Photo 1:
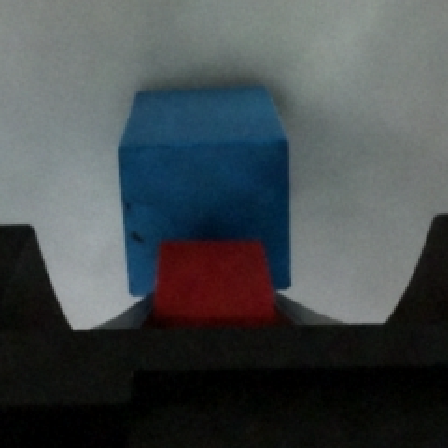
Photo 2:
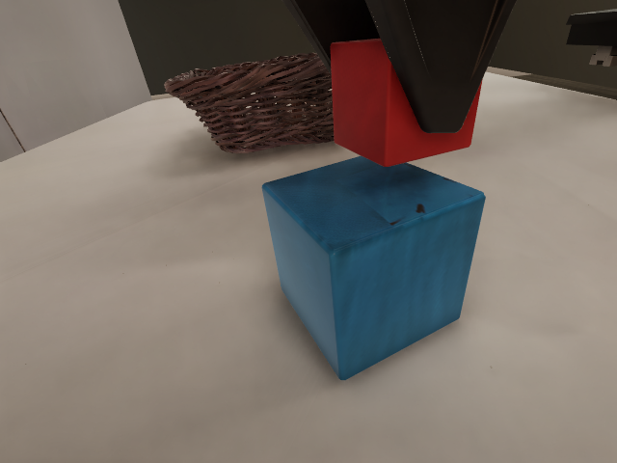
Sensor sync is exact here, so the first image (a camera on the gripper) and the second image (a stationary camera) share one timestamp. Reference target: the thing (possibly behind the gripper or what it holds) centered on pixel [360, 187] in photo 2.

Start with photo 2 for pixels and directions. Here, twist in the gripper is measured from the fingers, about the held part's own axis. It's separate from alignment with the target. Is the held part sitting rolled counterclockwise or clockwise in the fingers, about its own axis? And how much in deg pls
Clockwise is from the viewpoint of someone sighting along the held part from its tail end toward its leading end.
clockwise, 1°

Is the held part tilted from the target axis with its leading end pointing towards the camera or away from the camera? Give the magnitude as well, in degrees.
towards, 1°

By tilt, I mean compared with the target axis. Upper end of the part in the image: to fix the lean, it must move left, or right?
left

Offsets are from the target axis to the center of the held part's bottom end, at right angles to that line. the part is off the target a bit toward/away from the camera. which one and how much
away, 8.8 mm

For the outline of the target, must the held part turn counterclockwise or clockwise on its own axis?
counterclockwise

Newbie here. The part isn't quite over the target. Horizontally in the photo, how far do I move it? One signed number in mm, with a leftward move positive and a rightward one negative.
+10.9 mm

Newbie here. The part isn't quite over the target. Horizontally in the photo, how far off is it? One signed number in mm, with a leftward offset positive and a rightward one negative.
-10.9 mm
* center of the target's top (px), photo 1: [206, 221]
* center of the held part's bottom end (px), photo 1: [211, 285]
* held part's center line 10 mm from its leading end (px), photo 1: [212, 312]
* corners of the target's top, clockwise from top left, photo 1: [115, 146], [289, 138], [292, 292], [128, 298]
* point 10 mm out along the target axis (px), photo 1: [207, 241]
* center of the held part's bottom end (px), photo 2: [397, 145]
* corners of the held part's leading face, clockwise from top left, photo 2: [333, 143], [406, 128], [471, 147], [384, 168]
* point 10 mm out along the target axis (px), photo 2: [360, 155]
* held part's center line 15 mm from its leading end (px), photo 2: [401, 92]
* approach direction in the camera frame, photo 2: [0.11, 0.84, 0.53]
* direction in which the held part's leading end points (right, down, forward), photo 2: [0.07, 0.85, 0.52]
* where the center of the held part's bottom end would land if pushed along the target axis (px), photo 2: [396, 174]
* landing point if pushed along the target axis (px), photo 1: [210, 264]

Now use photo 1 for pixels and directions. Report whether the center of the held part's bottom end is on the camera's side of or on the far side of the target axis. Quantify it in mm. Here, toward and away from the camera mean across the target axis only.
far side, 14.0 mm
